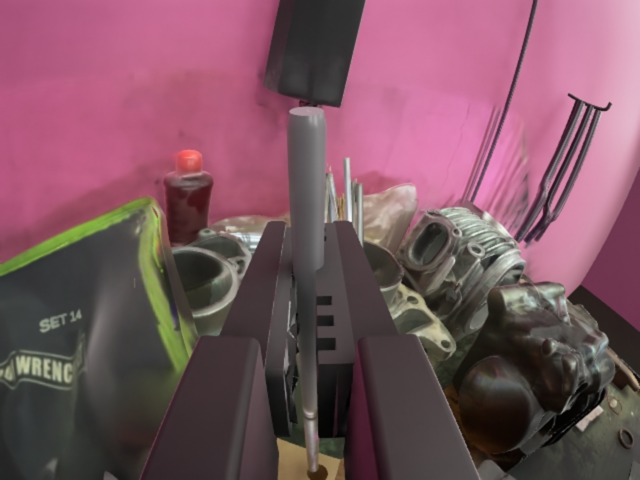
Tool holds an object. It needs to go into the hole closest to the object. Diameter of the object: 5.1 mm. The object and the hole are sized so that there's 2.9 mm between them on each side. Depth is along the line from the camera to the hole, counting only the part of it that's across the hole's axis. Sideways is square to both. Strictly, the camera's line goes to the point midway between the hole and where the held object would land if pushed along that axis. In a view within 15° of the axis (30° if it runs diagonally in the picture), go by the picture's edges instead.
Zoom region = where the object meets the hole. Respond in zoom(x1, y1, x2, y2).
zoom(250, 380, 350, 480)
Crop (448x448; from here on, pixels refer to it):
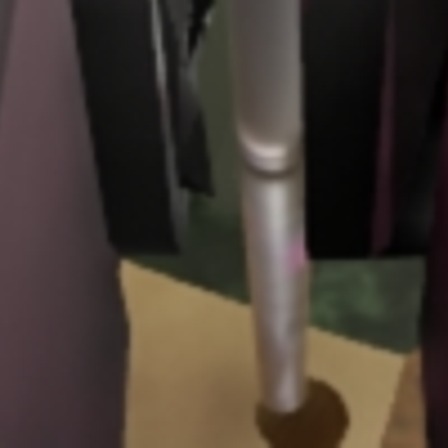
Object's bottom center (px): (282, 394)
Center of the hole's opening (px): (302, 417)
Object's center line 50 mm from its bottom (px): (279, 271)
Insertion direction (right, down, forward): [-0.21, 0.84, 0.50]
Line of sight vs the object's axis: 12 deg
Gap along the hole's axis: 7.9 mm
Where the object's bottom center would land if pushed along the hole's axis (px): (269, 415)
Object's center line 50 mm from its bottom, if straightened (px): (395, 204)

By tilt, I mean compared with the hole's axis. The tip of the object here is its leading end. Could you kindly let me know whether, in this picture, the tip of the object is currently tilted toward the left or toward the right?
The tip is tilted toward the right.

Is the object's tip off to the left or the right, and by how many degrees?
The right, 6°

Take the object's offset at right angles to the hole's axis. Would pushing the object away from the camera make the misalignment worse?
No

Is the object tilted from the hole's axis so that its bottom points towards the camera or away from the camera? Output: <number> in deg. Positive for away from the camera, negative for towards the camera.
+12

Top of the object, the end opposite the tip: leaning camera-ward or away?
Camera-ward
